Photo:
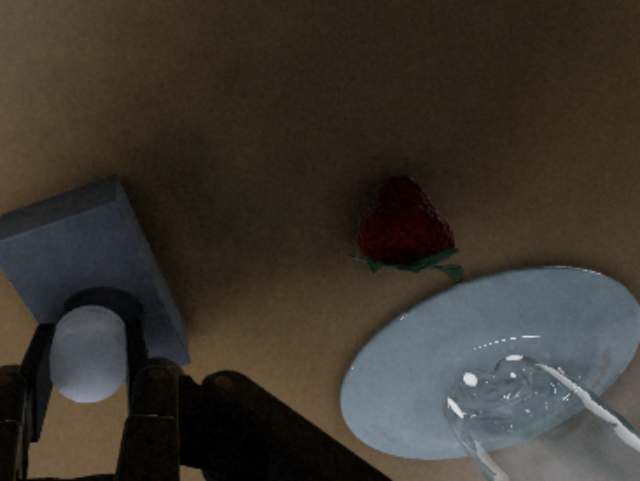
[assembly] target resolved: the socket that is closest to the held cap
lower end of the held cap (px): x=91, y=341
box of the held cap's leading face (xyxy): [52, 305, 128, 376]
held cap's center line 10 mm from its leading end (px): x=89, y=355
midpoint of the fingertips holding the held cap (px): x=90, y=344
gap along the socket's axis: 5.7 mm
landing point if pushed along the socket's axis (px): x=92, y=330

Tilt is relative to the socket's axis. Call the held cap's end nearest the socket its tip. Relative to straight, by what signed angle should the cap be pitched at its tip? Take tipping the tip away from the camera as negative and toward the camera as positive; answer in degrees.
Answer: +20°

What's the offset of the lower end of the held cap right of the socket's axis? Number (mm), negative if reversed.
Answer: -4.4

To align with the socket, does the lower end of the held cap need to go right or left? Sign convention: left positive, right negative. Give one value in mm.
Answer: -4.4

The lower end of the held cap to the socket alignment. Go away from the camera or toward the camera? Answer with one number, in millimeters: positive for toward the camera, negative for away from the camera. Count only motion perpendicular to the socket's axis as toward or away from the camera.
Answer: 6.4

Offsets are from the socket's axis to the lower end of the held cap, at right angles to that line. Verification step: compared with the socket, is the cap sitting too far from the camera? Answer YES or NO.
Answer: YES
